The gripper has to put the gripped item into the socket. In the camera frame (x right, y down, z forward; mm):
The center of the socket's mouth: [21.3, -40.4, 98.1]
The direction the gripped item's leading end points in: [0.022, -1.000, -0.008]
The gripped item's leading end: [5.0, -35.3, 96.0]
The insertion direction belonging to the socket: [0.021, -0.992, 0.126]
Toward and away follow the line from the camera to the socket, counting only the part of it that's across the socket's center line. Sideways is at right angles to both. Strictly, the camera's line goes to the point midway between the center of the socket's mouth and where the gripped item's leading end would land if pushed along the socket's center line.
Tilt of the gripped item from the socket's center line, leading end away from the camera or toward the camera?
Toward

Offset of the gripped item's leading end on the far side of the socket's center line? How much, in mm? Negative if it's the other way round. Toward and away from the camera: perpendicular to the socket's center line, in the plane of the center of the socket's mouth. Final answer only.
-3.6

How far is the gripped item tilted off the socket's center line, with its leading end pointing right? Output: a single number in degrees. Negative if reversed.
+1

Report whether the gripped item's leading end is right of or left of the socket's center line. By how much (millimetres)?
15.9 mm left
